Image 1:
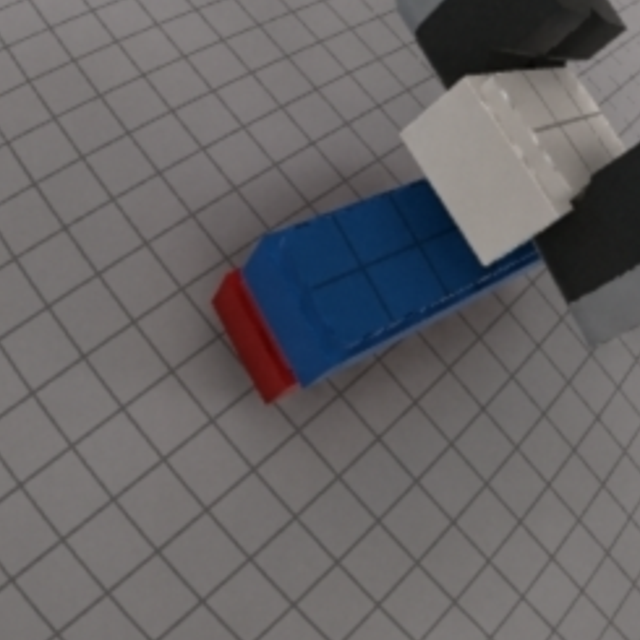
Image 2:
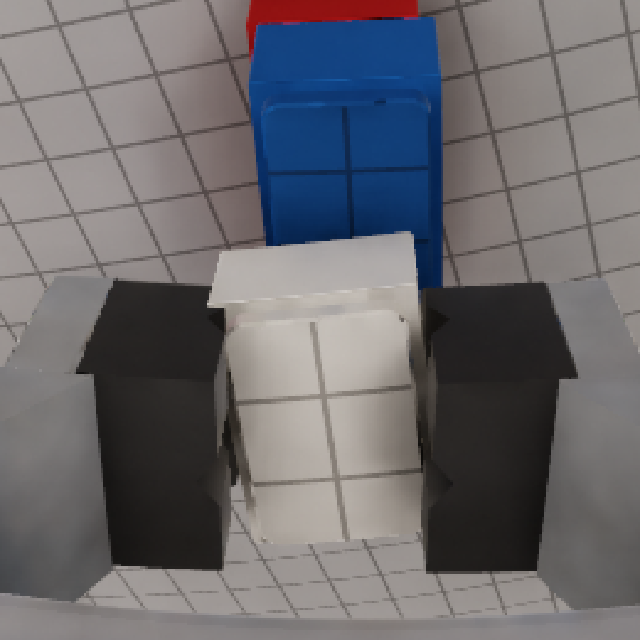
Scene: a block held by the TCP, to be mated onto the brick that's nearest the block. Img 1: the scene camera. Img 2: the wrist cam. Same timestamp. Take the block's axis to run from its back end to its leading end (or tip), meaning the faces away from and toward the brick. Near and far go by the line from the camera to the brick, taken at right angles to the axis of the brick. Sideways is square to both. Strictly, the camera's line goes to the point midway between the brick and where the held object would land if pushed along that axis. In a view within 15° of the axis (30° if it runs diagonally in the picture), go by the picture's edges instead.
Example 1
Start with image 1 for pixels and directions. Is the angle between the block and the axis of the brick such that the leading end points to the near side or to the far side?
near side
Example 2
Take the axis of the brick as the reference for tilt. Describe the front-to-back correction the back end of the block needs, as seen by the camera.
Leaning toward the camera
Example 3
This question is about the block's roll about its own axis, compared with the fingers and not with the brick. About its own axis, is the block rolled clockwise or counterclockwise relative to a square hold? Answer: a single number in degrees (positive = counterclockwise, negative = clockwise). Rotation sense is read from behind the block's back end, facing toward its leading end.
7.5
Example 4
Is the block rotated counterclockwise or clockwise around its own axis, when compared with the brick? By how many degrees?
counterclockwise, 4.4°
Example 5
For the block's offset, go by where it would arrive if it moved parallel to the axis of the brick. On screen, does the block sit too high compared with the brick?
Yes
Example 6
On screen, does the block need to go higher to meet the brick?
No
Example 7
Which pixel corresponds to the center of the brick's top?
(467, 222)
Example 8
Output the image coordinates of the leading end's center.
(494, 178)
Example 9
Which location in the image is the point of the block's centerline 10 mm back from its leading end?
(561, 128)
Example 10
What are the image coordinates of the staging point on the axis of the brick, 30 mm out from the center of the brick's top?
(634, 73)
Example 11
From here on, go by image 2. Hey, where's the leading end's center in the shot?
(333, 364)
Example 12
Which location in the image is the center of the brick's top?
(356, 309)
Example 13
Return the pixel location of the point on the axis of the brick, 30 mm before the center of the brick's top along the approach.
(349, 586)
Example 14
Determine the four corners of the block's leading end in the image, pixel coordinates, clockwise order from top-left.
(219, 250), (411, 230), (438, 463), (261, 479)
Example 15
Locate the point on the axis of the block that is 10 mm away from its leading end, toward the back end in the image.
(330, 427)
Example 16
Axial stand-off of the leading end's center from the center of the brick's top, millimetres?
7.4 mm
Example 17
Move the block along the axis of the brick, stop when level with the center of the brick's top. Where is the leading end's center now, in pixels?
(335, 305)
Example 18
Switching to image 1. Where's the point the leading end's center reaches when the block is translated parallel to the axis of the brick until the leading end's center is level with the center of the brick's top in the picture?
(462, 208)
